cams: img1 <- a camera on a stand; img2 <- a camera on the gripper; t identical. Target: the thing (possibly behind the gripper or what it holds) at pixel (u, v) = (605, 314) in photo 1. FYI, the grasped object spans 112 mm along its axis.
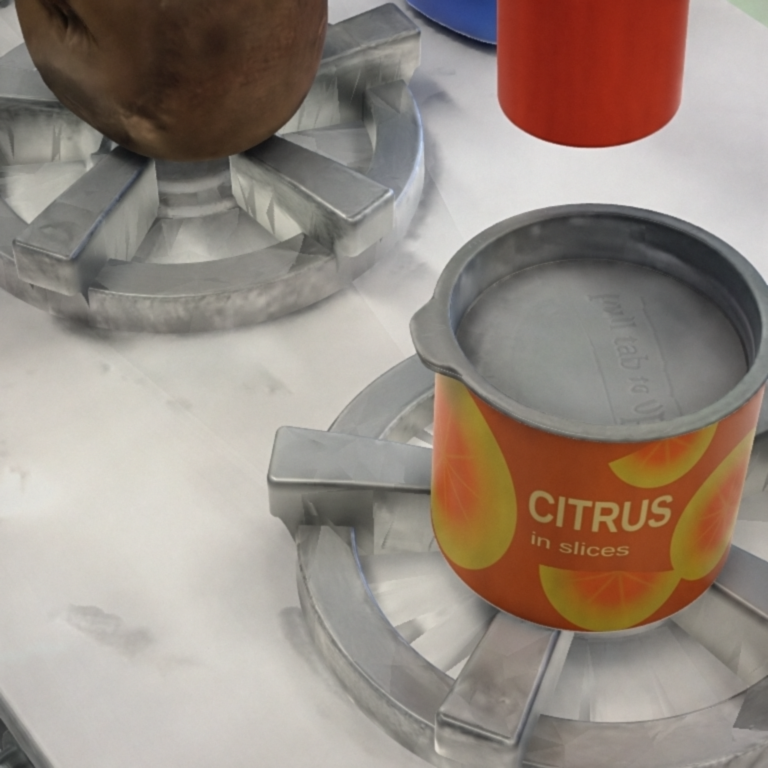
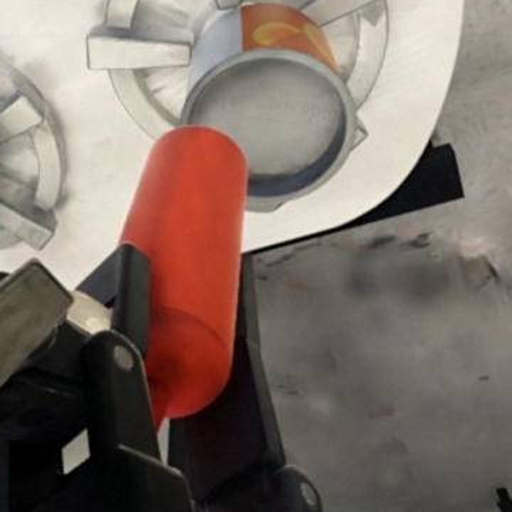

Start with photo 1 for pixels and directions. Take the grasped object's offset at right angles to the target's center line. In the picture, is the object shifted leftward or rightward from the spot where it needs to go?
It's shifted leftward.
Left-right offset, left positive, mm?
7.3 mm
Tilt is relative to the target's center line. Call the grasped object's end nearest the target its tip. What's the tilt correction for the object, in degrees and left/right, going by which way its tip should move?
3° left
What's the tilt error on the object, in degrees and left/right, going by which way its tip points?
3° right
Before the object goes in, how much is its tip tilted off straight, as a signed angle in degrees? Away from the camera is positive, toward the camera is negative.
-4°
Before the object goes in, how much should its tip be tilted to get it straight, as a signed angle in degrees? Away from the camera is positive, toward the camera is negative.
+4°
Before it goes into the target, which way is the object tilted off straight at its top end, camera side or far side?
Far side
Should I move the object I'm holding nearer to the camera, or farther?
I should move it nearer.
